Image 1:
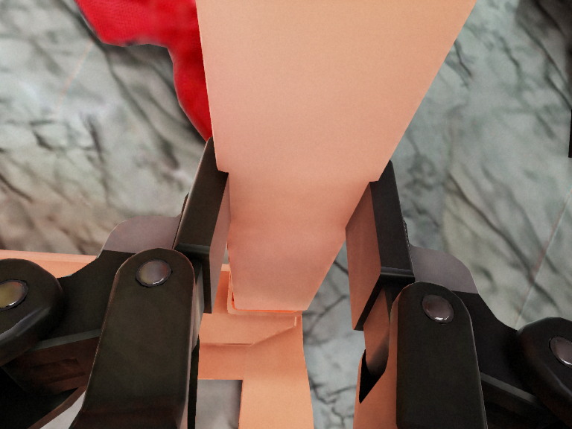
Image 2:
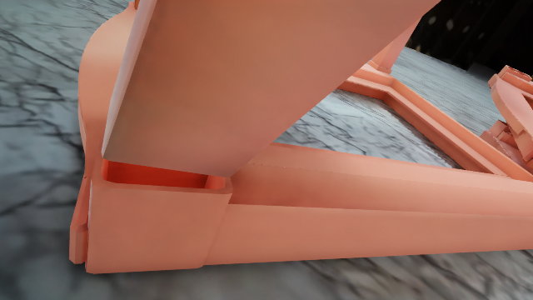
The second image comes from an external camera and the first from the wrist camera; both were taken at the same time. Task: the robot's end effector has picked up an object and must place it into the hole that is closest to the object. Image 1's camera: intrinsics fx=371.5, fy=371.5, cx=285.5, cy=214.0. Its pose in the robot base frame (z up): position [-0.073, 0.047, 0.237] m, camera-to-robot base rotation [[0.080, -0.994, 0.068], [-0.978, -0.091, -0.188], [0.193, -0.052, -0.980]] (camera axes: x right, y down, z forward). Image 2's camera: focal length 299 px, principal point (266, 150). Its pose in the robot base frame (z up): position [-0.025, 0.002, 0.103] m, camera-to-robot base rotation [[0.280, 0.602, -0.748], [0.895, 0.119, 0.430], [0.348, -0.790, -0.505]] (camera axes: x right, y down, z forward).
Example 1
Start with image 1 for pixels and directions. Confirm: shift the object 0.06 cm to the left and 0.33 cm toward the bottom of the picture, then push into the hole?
No. Swing the object's tail end 5° to the right and 25° toward the bottom of the picture, pivoting on its leading end. Then make that move, and push it straight in.

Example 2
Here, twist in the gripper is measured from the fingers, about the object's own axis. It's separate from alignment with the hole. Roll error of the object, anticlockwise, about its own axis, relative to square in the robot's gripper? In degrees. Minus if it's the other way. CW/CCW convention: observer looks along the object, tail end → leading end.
+6
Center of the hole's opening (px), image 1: (267, 292)
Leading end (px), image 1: (271, 290)
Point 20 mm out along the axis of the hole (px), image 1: (273, 299)
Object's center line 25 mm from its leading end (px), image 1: (274, 273)
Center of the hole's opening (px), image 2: (167, 164)
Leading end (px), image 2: (175, 139)
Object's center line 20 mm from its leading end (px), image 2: (201, 100)
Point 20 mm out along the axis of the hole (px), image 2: (180, 111)
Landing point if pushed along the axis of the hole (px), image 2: (167, 171)
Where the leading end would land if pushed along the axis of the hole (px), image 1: (268, 286)

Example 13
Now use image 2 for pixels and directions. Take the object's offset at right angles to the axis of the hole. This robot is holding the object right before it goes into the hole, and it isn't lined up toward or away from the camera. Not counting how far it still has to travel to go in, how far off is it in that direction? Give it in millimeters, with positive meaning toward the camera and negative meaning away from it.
+3.3 mm

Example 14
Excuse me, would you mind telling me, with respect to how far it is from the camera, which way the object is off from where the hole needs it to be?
Too near the camera
